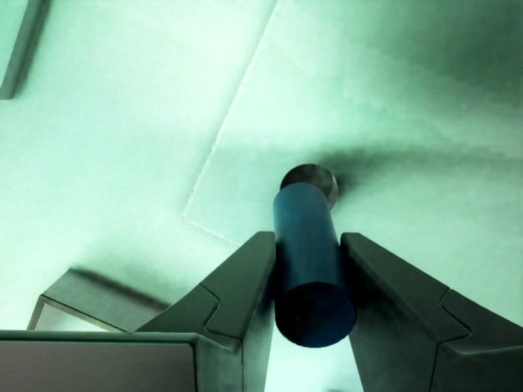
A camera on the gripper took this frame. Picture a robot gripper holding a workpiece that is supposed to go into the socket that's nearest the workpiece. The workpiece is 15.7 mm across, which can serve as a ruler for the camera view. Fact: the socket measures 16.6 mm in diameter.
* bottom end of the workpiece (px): [300, 207]
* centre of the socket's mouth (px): [308, 192]
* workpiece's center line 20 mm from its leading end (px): [305, 242]
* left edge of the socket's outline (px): [279, 191]
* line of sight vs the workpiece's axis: 26°
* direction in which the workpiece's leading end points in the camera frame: [0.01, -0.41, 0.91]
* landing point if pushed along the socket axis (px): [299, 203]
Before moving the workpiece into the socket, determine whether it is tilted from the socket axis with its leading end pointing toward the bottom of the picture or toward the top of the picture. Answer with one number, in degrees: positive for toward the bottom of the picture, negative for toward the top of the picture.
-10
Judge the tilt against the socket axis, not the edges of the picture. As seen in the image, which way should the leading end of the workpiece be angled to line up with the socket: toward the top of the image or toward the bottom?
bottom
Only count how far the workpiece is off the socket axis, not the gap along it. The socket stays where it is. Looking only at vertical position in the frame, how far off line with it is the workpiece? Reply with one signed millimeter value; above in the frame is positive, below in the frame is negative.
-3.4 mm
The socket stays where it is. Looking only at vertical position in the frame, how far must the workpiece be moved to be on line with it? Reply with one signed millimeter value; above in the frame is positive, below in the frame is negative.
+3.4 mm
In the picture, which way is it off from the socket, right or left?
left
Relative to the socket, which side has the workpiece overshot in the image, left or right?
Left
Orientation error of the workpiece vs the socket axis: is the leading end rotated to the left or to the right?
left
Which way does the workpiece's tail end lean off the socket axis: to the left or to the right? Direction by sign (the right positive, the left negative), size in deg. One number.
+2
